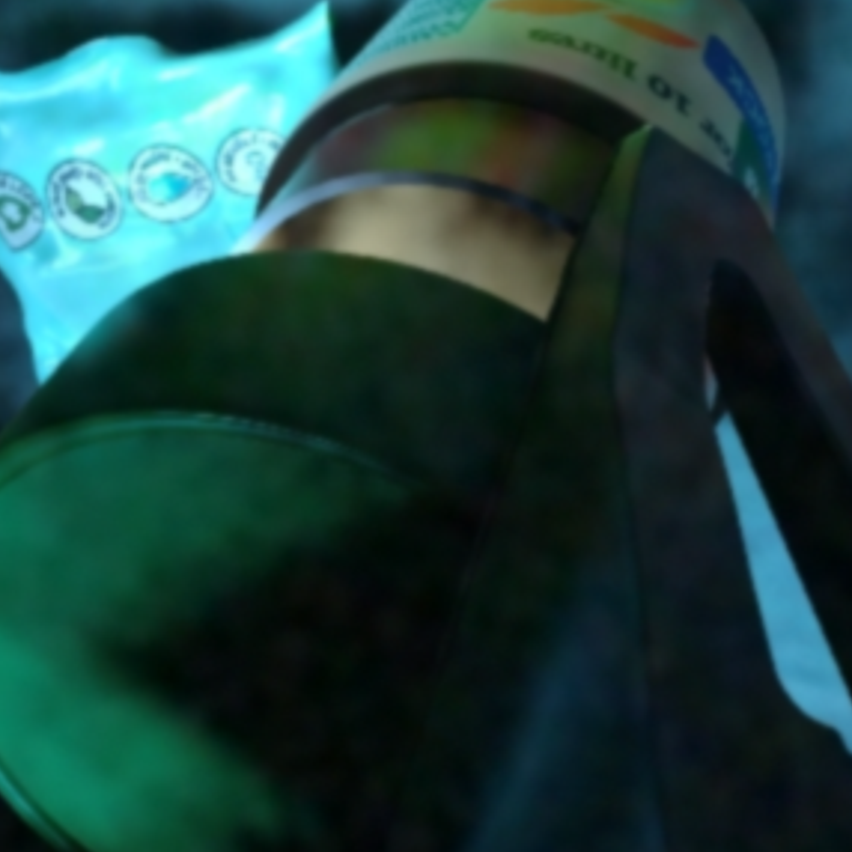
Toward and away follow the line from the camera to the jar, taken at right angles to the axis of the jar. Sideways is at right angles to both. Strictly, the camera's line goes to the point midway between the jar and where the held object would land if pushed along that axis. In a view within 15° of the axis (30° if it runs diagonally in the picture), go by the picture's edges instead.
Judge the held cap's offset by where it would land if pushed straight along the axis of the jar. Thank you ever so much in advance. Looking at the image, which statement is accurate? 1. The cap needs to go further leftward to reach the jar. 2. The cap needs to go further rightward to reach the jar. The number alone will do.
1
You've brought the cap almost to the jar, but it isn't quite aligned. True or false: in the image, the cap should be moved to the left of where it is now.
True
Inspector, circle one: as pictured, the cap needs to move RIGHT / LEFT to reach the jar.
Left
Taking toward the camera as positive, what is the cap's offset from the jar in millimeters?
6 mm
